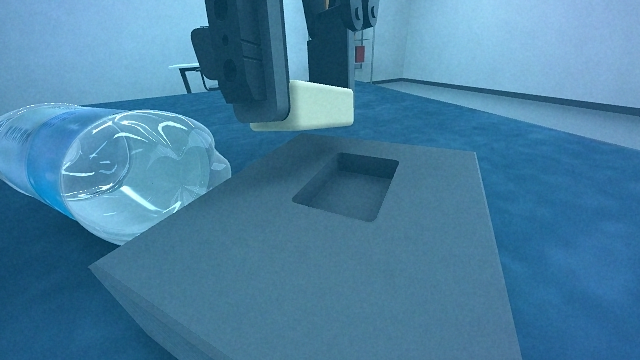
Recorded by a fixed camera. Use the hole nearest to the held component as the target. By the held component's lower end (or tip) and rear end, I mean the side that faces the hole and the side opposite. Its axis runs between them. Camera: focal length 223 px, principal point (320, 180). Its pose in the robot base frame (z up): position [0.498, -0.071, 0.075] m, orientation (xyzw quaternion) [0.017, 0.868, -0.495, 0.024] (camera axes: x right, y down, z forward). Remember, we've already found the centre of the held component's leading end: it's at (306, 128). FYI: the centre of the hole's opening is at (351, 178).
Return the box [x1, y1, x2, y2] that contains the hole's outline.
[288, 151, 400, 223]
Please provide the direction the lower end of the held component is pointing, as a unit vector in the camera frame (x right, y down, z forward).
[0.04, 0.96, 0.26]
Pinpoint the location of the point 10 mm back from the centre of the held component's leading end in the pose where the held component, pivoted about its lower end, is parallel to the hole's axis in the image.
(304, 104)
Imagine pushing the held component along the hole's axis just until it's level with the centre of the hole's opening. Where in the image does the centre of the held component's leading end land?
(308, 154)
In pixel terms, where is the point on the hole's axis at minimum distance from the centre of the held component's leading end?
(351, 146)
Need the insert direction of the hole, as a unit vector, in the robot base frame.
[0.00, 0.00, -1.00]
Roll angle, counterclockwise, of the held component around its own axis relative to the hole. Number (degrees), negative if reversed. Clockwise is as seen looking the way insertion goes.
-9
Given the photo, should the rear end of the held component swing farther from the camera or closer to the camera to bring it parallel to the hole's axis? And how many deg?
15° closer
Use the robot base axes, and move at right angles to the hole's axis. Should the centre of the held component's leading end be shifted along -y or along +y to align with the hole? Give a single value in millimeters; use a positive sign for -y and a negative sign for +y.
-23.4
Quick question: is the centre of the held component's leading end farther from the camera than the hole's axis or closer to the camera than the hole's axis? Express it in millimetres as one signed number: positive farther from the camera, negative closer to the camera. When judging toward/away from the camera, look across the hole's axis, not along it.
23.2
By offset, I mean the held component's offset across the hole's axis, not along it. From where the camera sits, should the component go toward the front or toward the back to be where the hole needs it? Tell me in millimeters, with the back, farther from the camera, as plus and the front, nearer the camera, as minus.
-23.2 mm
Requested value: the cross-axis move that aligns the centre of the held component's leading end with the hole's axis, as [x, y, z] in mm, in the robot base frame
[-16.6, 23.4, 0.0]
